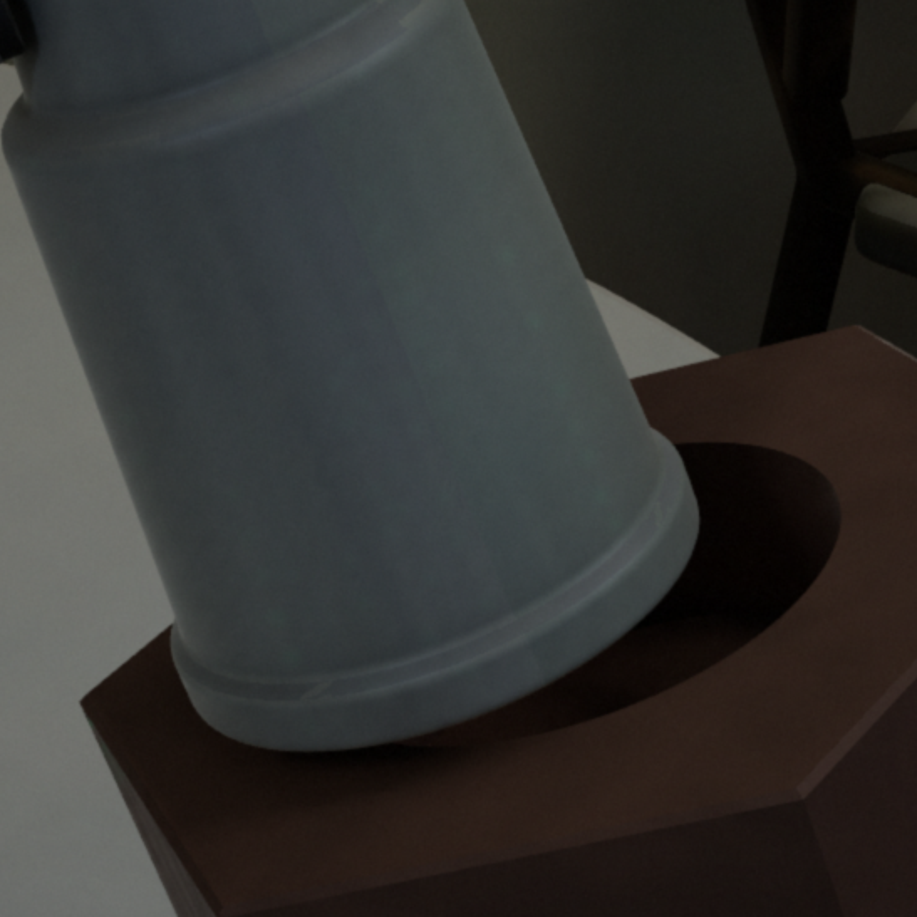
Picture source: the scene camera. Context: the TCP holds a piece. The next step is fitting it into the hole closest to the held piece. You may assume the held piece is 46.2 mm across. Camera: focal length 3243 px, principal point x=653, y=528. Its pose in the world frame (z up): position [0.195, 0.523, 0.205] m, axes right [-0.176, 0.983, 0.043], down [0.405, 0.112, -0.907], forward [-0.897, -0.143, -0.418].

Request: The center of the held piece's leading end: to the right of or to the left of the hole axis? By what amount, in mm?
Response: left, 11 mm

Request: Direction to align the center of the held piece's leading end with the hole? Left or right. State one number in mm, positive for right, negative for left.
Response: 11

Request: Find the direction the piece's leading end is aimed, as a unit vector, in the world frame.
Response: [-0.10, 0.34, -0.94]

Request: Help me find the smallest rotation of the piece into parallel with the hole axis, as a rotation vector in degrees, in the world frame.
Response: [0, 0, 0]

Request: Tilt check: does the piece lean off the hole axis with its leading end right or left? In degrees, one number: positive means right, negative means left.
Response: 0.5

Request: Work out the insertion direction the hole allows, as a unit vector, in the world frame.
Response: [-0.10, 0.33, -0.94]

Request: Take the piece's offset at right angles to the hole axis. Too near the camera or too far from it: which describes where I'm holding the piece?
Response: Too near the camera.

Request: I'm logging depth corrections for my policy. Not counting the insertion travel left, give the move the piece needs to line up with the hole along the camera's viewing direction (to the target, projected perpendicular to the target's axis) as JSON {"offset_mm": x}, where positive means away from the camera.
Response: {"offset_mm": 2}

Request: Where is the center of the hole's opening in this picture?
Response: x=571, y=585

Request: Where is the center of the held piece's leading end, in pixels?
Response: x=445, y=599

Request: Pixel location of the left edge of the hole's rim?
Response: x=308, y=685

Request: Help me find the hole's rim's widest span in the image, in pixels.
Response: 561 px

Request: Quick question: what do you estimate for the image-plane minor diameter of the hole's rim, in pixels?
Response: 248 px

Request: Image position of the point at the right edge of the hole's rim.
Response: x=832, y=485

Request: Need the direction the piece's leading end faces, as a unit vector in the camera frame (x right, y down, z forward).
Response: [0.31, 0.85, 0.43]

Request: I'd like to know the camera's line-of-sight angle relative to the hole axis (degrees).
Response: 63.9°

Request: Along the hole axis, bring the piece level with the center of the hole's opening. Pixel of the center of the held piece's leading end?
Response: x=459, y=637

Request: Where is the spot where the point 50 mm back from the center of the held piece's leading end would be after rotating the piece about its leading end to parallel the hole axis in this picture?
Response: x=236, y=67

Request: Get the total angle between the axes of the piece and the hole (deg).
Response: 0.5°
